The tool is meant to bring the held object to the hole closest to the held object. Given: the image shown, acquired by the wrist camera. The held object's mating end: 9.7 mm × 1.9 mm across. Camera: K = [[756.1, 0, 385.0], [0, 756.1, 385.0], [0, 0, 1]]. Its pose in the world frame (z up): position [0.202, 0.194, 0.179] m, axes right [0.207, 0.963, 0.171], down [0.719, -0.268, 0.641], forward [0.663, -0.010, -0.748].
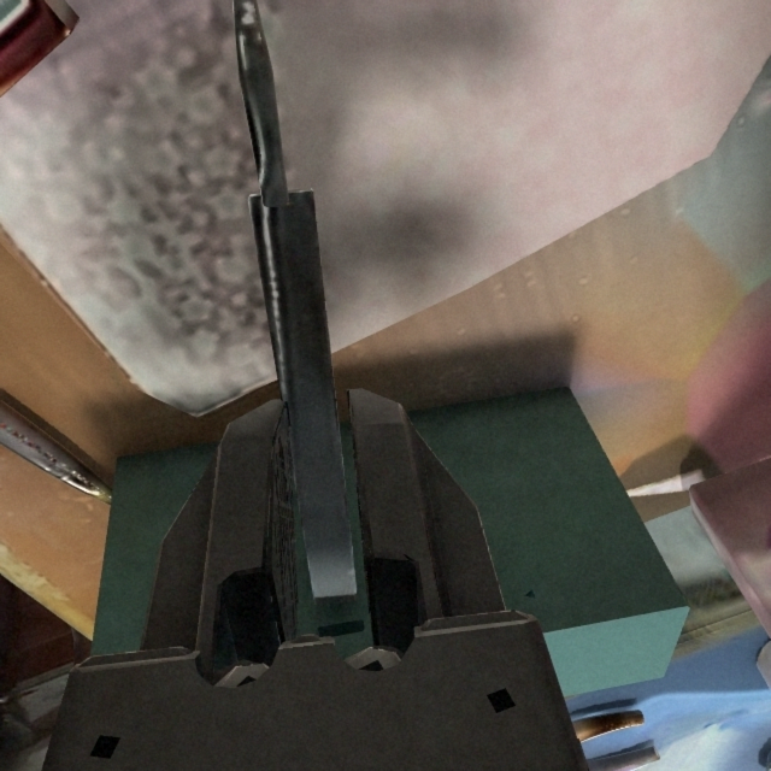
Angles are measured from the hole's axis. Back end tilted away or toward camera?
away
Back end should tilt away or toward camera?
toward
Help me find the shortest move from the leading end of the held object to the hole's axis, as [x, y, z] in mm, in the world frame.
[0.0, -0.1, 6.5]
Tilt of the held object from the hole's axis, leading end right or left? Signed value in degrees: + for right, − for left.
-1
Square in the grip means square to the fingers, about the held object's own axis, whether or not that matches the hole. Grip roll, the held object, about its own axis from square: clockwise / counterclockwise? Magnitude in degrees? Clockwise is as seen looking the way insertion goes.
1 degree clockwise
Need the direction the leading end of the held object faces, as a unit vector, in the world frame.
[0.98, -0.17, 0.07]
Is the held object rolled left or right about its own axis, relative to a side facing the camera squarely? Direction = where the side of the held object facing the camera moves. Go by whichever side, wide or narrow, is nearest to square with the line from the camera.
left
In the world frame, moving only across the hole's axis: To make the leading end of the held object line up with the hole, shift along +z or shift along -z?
+z
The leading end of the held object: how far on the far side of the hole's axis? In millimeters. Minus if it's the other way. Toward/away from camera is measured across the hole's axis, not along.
+6.5
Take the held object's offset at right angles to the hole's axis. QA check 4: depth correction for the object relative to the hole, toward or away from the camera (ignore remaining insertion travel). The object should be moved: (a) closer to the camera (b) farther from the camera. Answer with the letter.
a
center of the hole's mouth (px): (340, 629)
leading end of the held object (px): (336, 600)
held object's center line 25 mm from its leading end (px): (325, 524)
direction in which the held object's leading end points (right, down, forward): [0.05, 0.80, 0.60]
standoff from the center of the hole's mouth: 1.1 mm
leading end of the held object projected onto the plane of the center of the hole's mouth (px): (336, 603)
